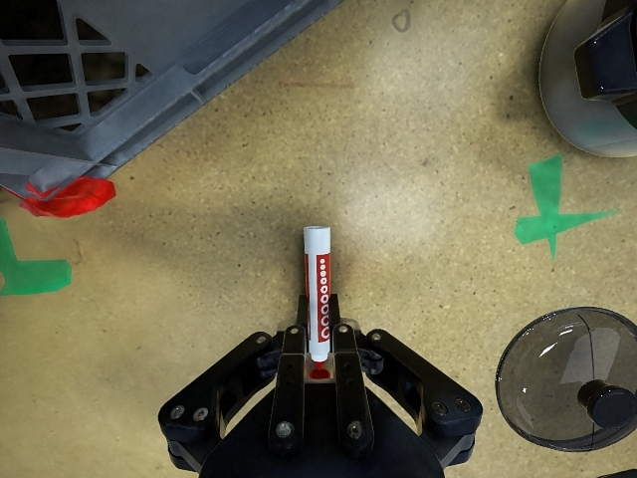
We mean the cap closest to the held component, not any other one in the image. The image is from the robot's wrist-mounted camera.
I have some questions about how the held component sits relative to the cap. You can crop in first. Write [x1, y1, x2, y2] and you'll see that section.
[250, 320, 350, 420]
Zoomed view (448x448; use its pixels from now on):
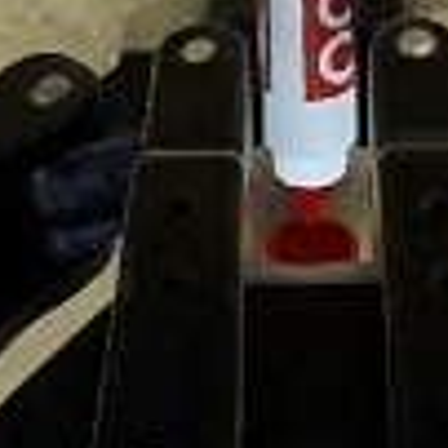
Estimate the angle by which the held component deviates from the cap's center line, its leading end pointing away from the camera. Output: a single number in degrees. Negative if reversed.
0.4
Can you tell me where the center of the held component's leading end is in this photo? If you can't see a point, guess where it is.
(311, 218)
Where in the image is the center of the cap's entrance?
(311, 244)
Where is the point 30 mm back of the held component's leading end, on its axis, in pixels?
(307, 54)
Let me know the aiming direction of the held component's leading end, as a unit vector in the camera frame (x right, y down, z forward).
[0.02, 0.99, 0.16]
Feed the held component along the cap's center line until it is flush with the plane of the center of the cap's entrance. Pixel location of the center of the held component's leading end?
(312, 251)
